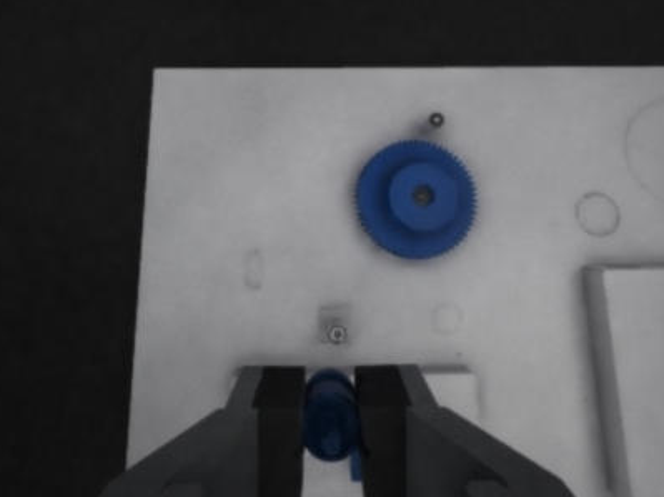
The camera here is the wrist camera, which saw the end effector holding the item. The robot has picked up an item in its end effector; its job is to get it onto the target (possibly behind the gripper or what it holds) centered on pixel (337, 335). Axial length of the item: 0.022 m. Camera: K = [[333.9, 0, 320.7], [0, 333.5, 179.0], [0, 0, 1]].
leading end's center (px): (329, 399)
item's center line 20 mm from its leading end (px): (330, 438)
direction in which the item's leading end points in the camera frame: [0.01, 0.24, 0.97]
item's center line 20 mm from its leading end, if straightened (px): (332, 449)
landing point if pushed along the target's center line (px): (324, 324)
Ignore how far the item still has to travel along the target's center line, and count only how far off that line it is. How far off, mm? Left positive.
5.5 mm
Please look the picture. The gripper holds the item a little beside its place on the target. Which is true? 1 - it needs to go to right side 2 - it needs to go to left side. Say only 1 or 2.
1
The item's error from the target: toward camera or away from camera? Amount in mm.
Toward camera, 5.6 mm.
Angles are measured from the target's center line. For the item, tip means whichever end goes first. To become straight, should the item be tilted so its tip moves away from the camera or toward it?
It should be tilted so its tip moves toward the camera.
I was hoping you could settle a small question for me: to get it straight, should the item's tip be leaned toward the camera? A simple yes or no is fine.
Yes
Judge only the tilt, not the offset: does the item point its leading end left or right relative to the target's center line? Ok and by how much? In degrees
right, 1°
